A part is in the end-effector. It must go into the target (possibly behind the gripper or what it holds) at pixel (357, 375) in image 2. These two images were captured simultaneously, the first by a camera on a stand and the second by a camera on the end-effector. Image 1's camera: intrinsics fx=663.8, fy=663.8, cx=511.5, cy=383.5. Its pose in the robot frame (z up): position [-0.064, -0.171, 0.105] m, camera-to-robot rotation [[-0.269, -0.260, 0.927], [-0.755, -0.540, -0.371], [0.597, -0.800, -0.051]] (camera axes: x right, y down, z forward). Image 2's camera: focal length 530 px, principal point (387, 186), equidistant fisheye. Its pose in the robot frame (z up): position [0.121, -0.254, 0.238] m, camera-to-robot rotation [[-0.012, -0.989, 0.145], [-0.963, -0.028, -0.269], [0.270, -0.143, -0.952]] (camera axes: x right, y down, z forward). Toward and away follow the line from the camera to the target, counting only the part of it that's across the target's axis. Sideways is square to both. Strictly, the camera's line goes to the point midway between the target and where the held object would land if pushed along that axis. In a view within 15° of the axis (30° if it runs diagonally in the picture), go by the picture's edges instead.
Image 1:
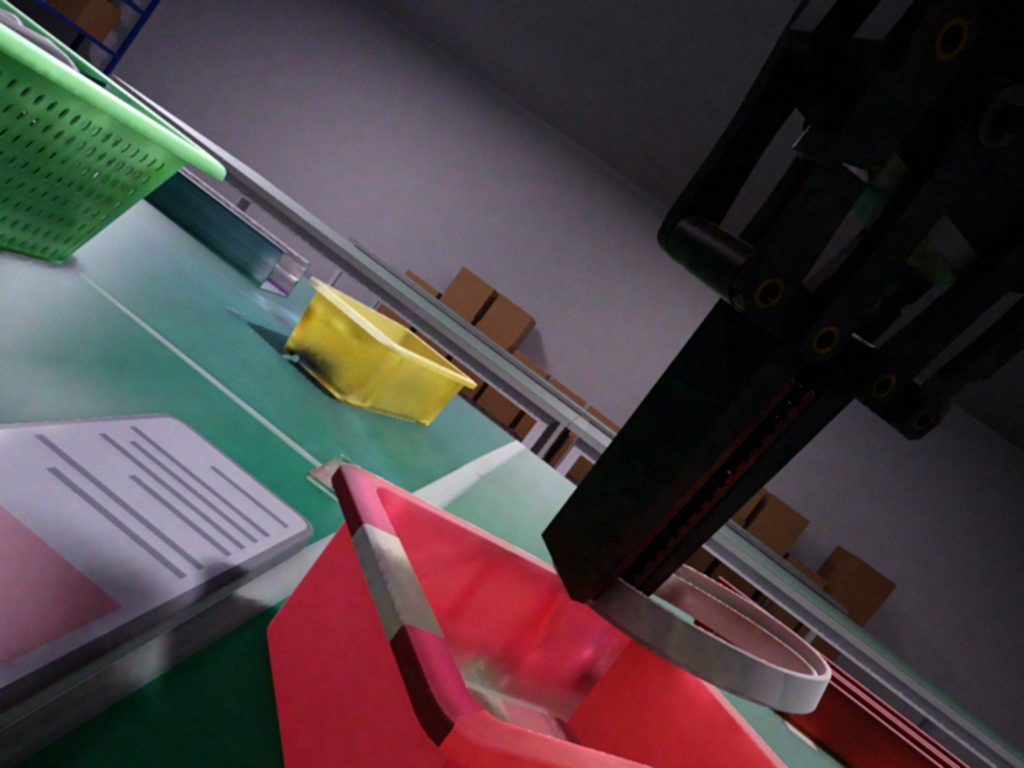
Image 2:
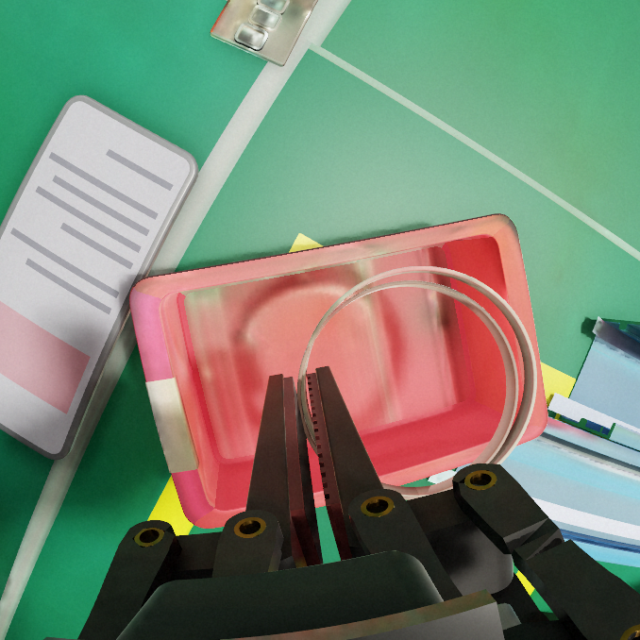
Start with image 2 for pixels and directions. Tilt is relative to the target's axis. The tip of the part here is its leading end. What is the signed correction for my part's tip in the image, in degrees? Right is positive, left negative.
-8.7°
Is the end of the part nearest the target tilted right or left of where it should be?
right
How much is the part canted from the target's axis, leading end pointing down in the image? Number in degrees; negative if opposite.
6.3
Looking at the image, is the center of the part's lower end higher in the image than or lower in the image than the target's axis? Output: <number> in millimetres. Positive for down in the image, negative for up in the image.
1.8
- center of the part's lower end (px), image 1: (669, 629)
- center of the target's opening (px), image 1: (595, 648)
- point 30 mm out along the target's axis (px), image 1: (661, 562)
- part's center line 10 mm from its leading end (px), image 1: (685, 597)
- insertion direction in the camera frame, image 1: [-0.60, 0.80, 0.05]
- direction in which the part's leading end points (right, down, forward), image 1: [-0.44, 0.90, 0.00]
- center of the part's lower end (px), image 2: (409, 387)
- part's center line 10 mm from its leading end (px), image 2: (414, 390)
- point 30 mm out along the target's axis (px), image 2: (379, 394)
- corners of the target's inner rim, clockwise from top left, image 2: (155, 294), (496, 230), (529, 427), (210, 513)
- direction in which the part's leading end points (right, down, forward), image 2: [-0.12, 0.26, 0.96]
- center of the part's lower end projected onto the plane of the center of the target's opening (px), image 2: (396, 378)
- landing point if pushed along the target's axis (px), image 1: (635, 673)
